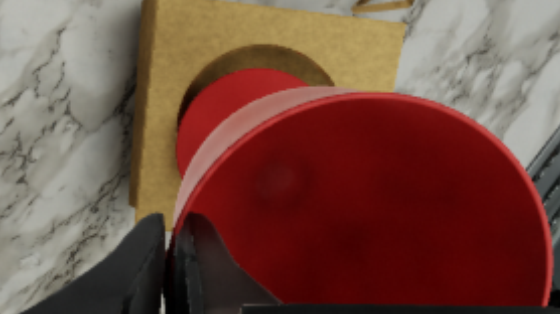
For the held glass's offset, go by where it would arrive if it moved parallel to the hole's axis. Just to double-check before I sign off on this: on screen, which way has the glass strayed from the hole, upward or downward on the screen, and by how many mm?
Downward, 8 mm

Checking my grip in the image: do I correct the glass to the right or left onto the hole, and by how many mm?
Right, 3 mm

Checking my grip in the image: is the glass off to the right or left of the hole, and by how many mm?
Left, 3 mm
